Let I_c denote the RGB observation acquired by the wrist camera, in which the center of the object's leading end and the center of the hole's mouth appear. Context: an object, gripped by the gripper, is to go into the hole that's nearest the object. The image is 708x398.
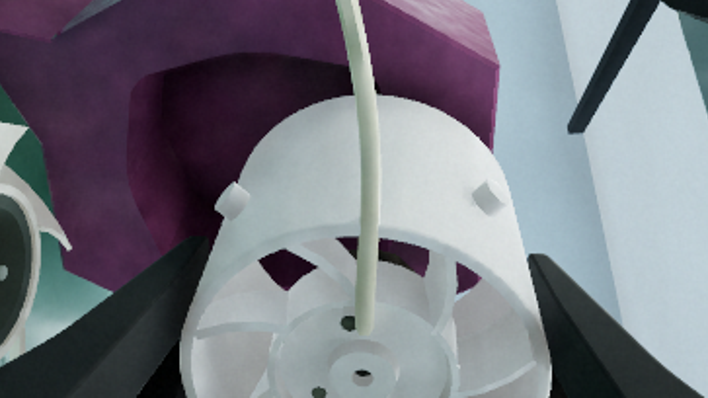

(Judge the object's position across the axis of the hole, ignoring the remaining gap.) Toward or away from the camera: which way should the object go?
Toward the camera
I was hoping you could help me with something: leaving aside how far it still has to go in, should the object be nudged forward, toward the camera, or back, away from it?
forward
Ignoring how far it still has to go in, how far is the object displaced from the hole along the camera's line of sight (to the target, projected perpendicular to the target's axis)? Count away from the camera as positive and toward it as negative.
+1.2 mm
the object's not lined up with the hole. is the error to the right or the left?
to the right
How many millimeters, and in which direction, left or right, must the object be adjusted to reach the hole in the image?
20.7 mm, left
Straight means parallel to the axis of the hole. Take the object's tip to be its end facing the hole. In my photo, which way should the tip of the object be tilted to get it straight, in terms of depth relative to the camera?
Toward the camera
